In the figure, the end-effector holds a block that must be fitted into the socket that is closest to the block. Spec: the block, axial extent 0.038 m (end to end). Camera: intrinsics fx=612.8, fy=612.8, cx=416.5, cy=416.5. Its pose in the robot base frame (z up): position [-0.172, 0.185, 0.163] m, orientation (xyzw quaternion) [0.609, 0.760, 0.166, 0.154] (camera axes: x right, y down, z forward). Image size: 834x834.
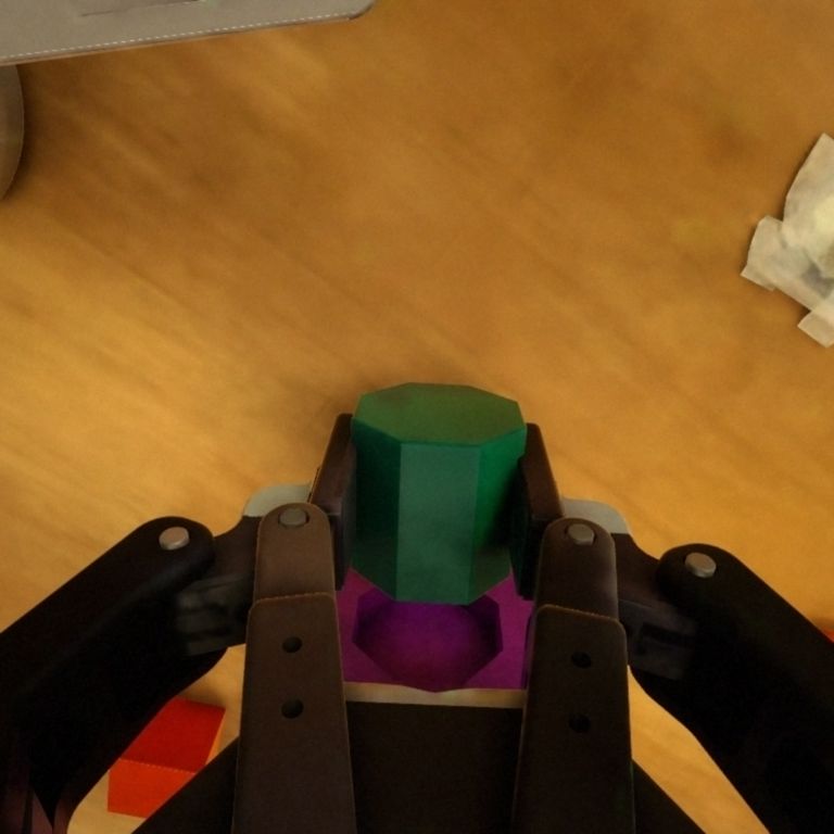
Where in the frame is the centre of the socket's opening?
(429, 621)
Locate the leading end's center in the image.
(431, 554)
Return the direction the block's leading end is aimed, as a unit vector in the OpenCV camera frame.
[-0.04, 0.93, 0.36]
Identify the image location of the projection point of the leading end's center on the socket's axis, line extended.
(433, 556)
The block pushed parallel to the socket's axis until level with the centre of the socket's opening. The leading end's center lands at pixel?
(427, 620)
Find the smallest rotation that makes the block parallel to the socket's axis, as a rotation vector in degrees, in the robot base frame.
[-1, 5, 0]
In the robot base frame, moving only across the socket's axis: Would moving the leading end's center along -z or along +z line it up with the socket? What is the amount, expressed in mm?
0.5 mm +z
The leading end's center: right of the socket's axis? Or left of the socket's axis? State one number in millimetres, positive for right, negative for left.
-0.5
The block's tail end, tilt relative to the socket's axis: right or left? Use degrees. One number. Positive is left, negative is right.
1
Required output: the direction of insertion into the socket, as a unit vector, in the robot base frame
[0.99, 0.17, 0.00]
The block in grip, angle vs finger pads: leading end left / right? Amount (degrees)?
0°
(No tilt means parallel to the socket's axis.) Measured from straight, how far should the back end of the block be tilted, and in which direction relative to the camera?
5°, toward the camera
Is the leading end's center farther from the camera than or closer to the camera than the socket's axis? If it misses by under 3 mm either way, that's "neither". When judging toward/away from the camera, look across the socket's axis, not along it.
neither
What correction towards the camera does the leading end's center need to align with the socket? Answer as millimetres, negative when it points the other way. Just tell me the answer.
0.5
